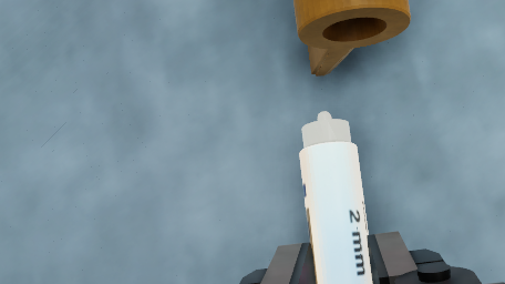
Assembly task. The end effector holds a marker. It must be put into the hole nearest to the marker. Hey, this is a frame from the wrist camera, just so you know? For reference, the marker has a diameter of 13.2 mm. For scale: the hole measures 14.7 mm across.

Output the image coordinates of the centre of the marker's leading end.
[323, 111]
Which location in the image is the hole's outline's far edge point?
[355, 40]
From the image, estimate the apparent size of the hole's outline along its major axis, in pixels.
65 px
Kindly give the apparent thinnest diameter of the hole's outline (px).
22 px
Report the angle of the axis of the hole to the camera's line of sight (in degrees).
70 degrees
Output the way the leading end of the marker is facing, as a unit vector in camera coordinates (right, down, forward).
[-0.12, -0.98, 0.18]
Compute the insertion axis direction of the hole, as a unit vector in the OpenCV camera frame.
[-0.14, -0.98, 0.12]
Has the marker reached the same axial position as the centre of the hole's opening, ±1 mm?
No
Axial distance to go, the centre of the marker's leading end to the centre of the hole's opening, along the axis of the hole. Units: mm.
16.4 mm
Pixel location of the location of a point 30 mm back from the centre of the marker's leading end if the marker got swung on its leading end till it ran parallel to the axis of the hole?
[341, 241]
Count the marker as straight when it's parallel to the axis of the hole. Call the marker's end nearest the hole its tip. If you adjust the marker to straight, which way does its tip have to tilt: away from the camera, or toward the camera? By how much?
Toward the camera, 4 degrees
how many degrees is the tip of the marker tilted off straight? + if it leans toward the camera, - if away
-4°
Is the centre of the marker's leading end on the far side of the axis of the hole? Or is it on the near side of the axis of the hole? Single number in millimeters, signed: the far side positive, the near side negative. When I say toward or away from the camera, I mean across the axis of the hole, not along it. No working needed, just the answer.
+4.4
